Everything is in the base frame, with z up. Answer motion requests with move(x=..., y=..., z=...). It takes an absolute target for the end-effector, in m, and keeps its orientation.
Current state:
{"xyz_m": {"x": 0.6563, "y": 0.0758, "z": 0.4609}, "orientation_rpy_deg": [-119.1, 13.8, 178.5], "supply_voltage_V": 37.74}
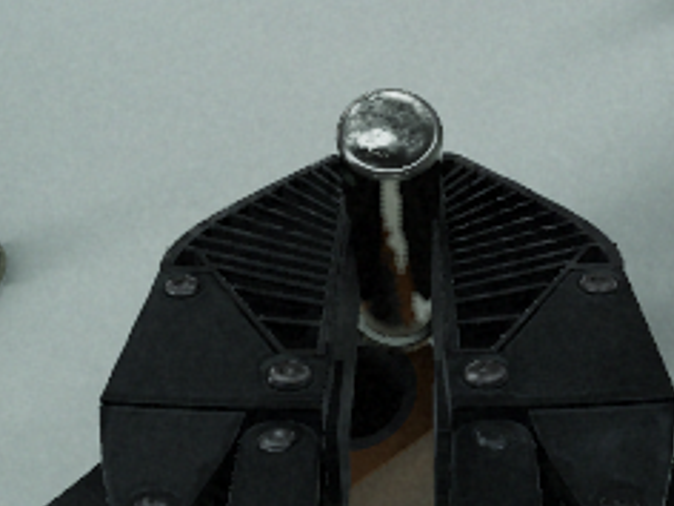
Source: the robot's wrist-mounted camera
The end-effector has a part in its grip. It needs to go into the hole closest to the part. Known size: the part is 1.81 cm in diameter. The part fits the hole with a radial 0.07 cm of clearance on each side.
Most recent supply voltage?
37.74 V
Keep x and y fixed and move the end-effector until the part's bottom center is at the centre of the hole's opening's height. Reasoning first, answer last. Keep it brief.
Now at {"x": 0.6563, "y": 0.0758, "z": 0.4609}
Move by {"x": 0.0000, "y": 0.0000, "z": -0.0065}
x: 0.6563 + 0.0000 = 0.6563
y: 0.0758 + 0.0000 = 0.0758
z: 0.4609 - 0.0065 = 0.4544
=> move(x=0.6563, y=0.0758, z=0.4544)
